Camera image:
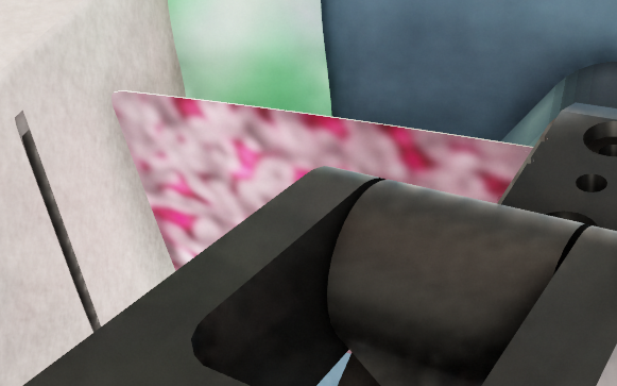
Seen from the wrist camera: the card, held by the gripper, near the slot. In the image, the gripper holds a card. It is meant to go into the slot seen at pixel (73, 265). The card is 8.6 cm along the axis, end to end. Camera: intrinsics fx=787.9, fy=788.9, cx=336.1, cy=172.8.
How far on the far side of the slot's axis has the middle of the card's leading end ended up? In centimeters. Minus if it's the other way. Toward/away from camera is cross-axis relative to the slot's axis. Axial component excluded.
1.4

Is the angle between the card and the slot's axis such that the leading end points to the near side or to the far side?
Far side

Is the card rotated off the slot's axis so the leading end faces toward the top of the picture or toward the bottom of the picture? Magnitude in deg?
1.4° up
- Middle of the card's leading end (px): (153, 212)
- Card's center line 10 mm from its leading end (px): (196, 222)
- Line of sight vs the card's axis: 52.8°
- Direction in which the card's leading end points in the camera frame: [-0.89, -0.16, 0.42]
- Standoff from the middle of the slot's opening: 0.5 cm
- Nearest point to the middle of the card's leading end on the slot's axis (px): (99, 271)
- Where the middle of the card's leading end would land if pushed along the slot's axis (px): (129, 207)
